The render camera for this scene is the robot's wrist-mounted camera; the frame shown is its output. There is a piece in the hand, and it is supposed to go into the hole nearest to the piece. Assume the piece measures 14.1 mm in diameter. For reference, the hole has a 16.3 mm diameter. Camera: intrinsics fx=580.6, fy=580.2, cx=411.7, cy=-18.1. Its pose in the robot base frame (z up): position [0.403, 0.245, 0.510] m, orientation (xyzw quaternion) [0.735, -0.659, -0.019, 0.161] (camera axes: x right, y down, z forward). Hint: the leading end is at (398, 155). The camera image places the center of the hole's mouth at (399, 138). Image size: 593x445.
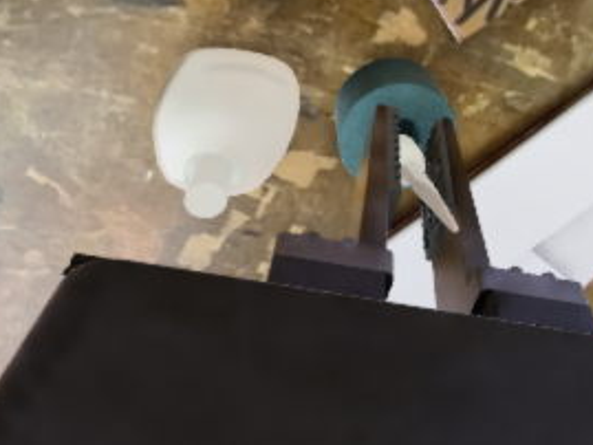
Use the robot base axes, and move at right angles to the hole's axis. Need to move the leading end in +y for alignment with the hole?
no

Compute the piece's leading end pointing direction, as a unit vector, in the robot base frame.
[-0.34, -0.04, -0.94]

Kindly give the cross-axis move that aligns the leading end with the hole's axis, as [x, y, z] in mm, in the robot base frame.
[0.2, -2.2, 0.0]

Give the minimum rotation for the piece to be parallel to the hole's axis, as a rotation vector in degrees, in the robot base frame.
[2, -20, 0]

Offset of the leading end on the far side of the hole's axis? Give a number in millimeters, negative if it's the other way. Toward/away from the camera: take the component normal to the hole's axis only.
-1

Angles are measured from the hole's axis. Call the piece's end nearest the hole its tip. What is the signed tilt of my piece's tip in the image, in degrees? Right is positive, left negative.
-5°

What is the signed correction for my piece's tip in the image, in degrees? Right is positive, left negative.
5°

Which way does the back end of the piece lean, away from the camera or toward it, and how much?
Toward the camera, 20 degrees.

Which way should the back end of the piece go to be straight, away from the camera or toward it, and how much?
Away from the camera, 20 degrees.

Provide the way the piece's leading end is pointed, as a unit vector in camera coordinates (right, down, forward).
[-0.18, 0.09, 0.98]

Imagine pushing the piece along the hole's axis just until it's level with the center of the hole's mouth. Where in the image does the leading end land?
(393, 139)

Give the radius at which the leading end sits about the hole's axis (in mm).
2 mm
